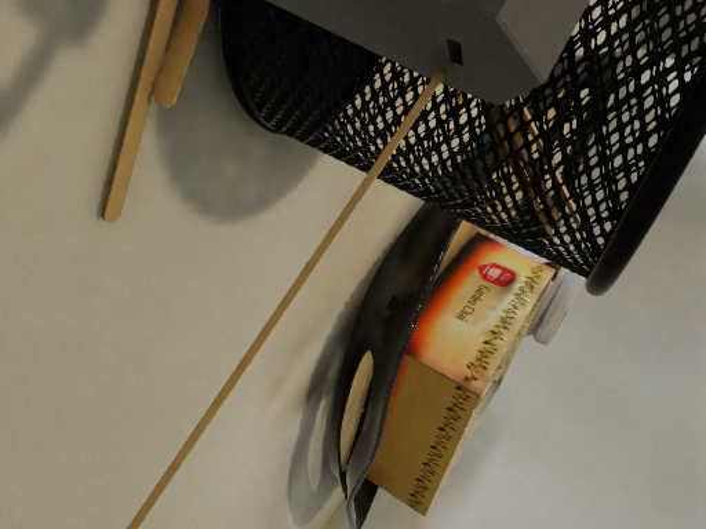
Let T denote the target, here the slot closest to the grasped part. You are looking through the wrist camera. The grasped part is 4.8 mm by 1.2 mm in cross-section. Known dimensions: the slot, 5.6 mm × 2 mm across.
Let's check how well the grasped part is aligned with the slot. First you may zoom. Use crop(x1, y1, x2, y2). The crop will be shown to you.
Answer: crop(270, 0, 510, 240)
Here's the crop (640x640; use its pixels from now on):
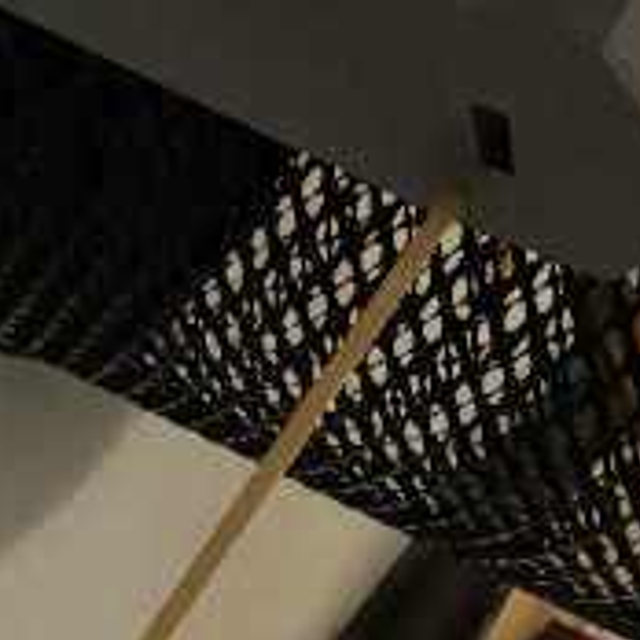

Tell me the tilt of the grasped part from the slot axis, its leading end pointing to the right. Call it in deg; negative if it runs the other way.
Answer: 5

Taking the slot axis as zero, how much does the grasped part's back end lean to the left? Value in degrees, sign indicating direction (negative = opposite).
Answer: 5

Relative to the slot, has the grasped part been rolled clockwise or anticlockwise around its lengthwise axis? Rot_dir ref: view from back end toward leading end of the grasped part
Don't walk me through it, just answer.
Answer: clockwise

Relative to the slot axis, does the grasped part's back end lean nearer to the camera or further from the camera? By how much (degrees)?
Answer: further, 1°

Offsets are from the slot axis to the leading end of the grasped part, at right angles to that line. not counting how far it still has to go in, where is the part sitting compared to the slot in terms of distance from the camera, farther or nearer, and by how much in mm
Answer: farther, 5.1 mm

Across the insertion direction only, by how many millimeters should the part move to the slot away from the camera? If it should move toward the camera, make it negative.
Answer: -5.1 mm

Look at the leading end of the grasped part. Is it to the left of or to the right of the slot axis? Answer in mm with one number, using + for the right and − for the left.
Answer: -0.1
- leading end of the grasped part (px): (467, 179)
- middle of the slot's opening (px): (492, 139)
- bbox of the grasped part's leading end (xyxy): [449, 157, 487, 200]
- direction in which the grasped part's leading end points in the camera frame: [0.56, -0.83, 0.06]

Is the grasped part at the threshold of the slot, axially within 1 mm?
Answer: yes
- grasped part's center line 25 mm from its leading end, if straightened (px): (235, 592)
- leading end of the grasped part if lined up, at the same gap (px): (491, 142)
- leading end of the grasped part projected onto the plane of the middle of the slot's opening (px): (468, 177)
